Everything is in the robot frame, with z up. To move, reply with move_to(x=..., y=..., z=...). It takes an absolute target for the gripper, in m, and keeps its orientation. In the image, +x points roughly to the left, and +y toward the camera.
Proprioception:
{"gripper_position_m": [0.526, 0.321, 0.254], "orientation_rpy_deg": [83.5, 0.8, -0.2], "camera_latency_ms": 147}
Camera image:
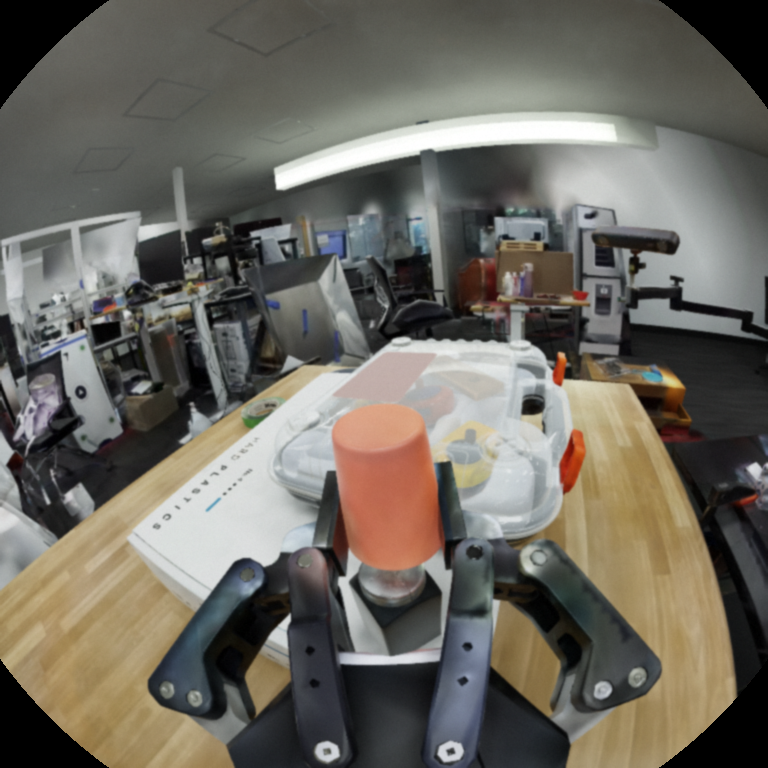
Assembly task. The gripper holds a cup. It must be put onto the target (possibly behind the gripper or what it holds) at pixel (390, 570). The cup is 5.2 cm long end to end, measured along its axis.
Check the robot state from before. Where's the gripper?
[0.526, 0.321, 0.254]

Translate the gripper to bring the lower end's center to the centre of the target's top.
move_to(x=0.530, y=0.324, z=0.230)

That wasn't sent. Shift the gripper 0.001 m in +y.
move_to(x=0.526, y=0.322, z=0.254)
